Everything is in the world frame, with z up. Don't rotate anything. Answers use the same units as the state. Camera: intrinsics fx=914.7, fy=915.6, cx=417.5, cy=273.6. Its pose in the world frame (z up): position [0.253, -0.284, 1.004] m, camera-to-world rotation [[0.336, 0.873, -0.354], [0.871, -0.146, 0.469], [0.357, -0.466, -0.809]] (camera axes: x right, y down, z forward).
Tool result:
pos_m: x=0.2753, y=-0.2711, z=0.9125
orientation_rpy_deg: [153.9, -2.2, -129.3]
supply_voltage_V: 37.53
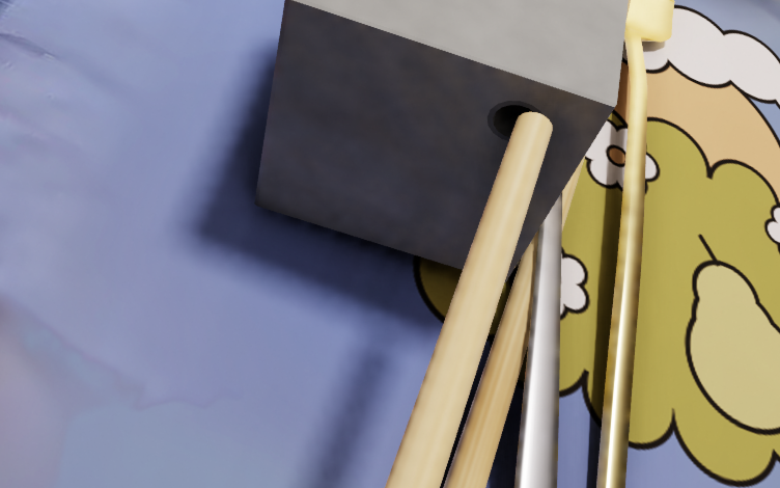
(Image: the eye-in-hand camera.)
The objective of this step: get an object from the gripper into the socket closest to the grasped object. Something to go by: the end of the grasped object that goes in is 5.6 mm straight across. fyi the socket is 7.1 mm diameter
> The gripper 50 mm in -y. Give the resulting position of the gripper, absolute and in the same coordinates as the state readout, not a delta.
x=0.2753, y=-0.3211, z=0.9125
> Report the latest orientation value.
[153.9, -2.2, -129.3]
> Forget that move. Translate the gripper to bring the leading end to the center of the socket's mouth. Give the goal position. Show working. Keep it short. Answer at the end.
Now at x=0.2753, y=-0.2711, z=0.9125
Move by x=-0.0037, y=0.0011, z=-0.0052
x: 0.2753 - 0.0037 = 0.2716
y: -0.2711 + 0.0011 = -0.2700
z: 0.9125 - 0.0052 = 0.9073
Final answer: x=0.2716, y=-0.2700, z=0.9073
